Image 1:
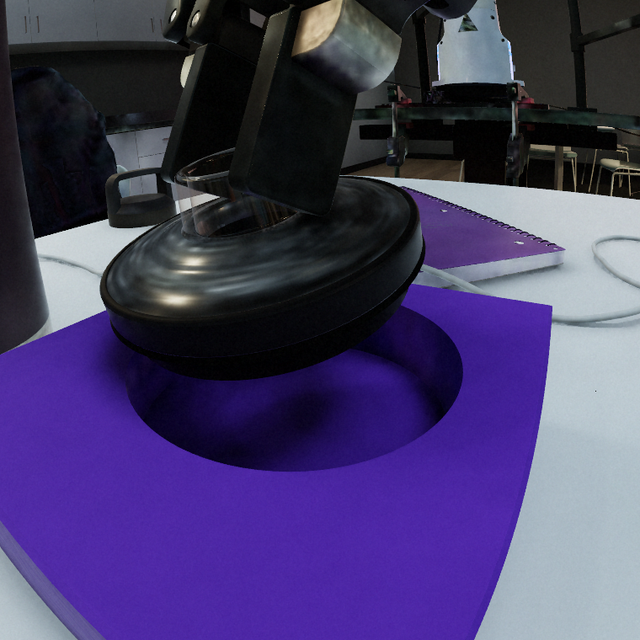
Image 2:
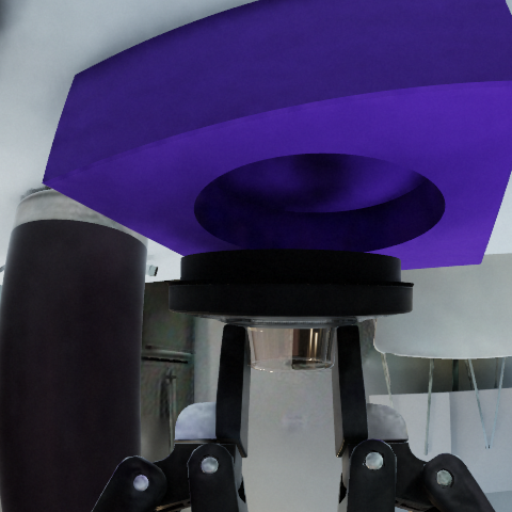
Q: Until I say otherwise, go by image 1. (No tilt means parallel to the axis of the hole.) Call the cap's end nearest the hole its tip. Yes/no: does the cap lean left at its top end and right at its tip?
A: yes
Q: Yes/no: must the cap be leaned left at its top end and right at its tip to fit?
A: no
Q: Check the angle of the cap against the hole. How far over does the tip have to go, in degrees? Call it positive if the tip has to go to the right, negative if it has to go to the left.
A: -10°
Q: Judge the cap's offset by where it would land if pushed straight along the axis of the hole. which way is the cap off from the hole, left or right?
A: left
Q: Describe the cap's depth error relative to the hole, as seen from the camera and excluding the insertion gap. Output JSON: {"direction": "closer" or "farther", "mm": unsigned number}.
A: {"direction": "farther", "mm": 7.6}
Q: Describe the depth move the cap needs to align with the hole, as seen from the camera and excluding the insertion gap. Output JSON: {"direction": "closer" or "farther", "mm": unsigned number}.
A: {"direction": "closer", "mm": 7.6}
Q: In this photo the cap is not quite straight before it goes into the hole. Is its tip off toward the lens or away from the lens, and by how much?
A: Away from the lens, 7°
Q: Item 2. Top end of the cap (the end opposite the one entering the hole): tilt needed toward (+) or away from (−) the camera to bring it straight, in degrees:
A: -7°
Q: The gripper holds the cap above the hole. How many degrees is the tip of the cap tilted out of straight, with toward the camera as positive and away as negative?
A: -7°
